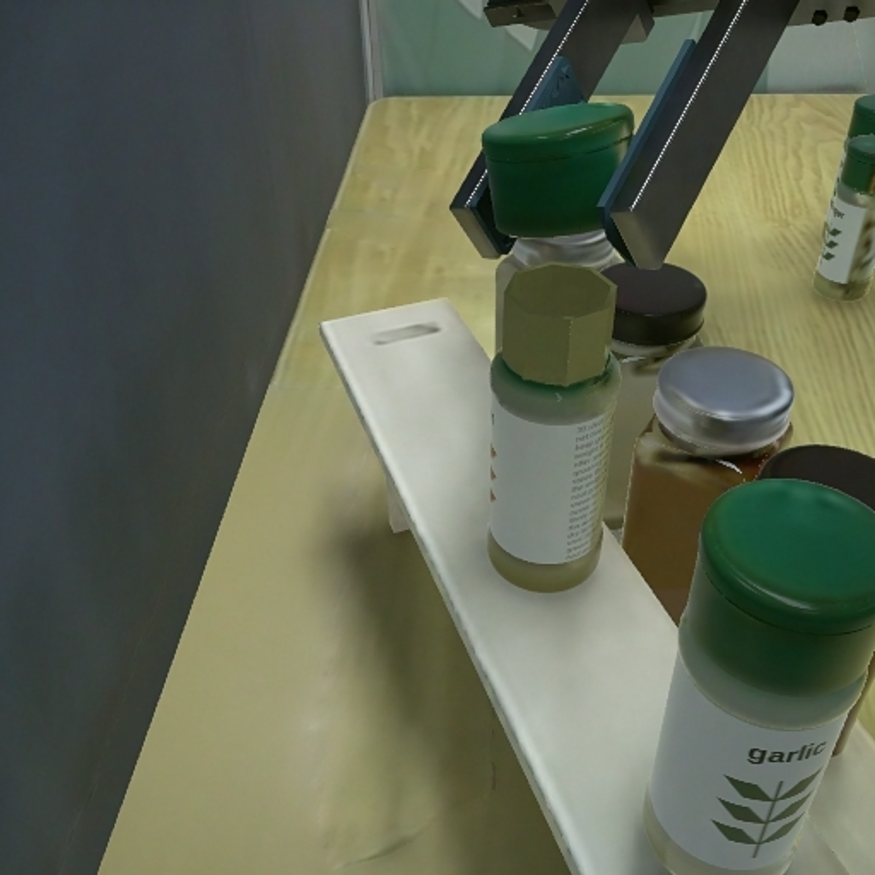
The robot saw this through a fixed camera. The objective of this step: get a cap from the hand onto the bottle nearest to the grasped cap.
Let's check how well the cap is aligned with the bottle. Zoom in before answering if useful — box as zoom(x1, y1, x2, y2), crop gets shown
zoom(390, 90, 690, 390)
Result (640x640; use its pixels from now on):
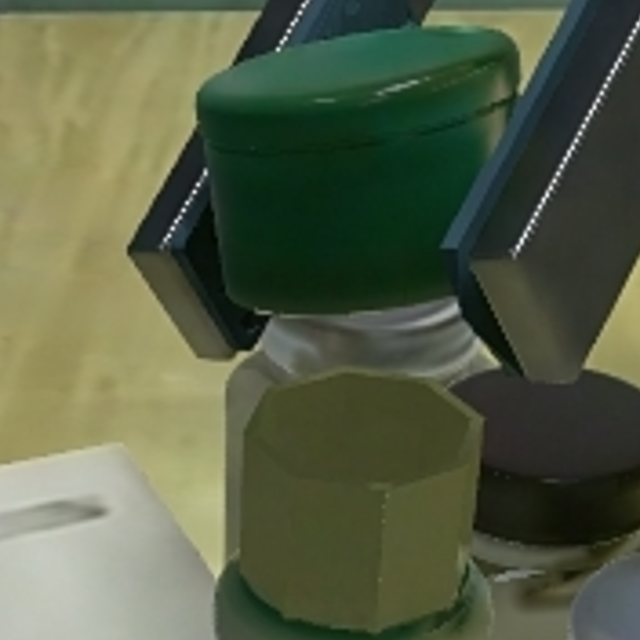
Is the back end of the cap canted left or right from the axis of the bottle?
left
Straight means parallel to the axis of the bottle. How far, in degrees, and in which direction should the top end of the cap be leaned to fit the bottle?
10° to the right
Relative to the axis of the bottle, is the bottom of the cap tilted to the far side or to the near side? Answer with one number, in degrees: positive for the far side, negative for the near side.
-11
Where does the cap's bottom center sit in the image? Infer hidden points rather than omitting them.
[376, 270]
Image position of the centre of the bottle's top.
[364, 424]
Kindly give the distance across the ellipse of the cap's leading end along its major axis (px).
307 px
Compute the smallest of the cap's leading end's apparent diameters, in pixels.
82 px
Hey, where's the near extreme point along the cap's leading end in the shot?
[368, 315]
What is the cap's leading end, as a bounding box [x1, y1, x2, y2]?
[226, 226, 531, 319]
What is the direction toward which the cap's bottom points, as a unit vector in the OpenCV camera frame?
[0.17, 0.88, 0.45]
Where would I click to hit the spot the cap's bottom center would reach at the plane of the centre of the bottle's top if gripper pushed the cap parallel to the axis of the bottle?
[366, 427]
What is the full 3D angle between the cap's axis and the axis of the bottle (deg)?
15 deg
